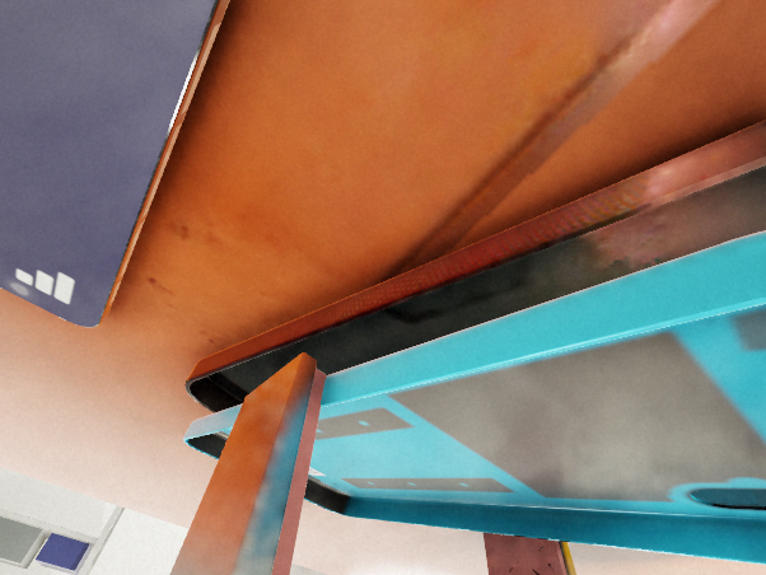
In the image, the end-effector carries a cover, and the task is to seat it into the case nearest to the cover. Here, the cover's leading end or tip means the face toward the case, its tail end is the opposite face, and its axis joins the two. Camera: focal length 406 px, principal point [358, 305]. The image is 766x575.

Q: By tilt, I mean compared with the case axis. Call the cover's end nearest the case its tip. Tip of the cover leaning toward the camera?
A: Yes
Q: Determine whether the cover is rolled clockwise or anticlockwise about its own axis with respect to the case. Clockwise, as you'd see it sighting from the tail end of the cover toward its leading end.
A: anticlockwise
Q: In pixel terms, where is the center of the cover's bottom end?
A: [423, 449]
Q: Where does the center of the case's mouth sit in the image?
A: [457, 401]
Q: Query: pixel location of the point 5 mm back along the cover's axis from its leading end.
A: [419, 469]
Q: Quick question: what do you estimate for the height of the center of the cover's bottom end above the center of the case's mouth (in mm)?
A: 14.9
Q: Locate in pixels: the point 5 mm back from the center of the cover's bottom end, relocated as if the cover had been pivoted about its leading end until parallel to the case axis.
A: [421, 469]
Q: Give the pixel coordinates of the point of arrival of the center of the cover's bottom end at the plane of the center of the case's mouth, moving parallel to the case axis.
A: [427, 398]
